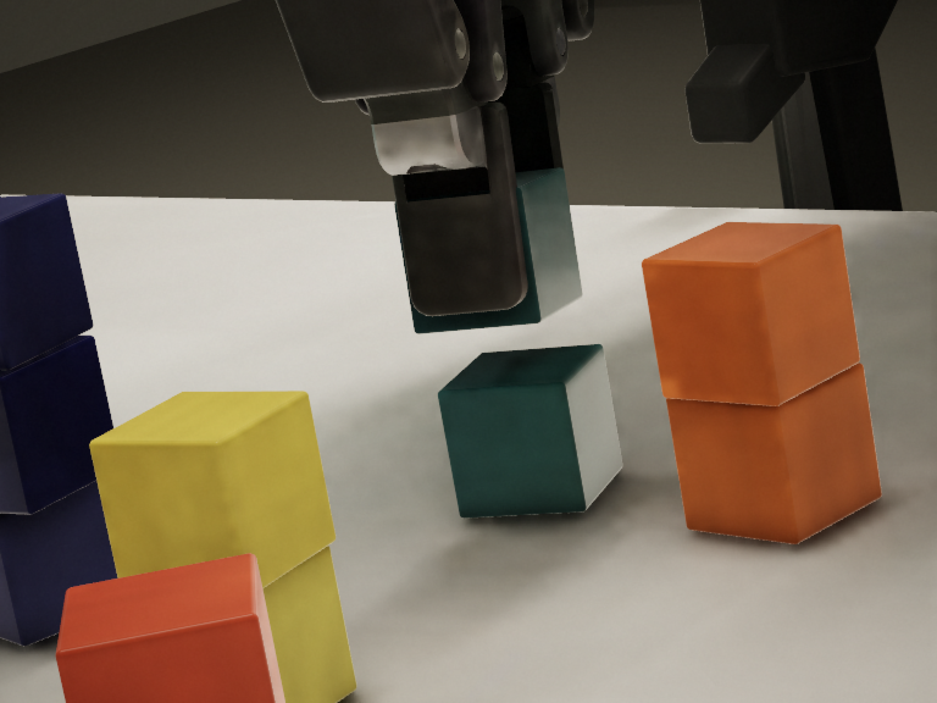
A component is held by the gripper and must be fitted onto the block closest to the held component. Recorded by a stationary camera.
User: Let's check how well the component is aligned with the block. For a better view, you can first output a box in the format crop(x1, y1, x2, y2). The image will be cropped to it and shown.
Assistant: crop(290, 110, 660, 480)
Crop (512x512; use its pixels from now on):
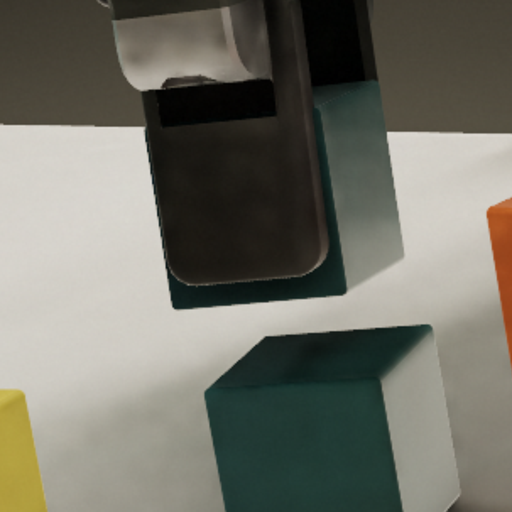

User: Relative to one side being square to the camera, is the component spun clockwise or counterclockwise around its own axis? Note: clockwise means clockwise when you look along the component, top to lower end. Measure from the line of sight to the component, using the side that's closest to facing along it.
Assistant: Clockwise

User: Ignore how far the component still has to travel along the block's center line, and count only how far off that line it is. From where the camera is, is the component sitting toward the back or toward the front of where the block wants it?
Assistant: back

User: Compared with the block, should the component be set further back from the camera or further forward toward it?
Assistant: Further forward

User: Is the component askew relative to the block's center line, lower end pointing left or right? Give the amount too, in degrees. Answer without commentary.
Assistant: 1° left

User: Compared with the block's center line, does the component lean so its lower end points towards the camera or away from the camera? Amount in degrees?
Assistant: 5° towards

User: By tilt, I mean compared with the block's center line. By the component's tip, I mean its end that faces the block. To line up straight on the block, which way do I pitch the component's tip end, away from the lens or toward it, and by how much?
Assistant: Away from the lens, 5°
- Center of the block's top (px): (318, 355)
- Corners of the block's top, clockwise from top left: (199, 391), (262, 334), (434, 321), (378, 378)
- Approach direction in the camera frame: [0.17, 0.95, 0.25]
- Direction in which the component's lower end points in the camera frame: [0.15, 0.97, 0.16]
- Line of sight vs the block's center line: 75°
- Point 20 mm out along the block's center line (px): (294, 215)
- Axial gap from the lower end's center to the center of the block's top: 0.98 cm
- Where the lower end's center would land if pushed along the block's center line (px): (302, 354)
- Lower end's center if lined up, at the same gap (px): (306, 287)
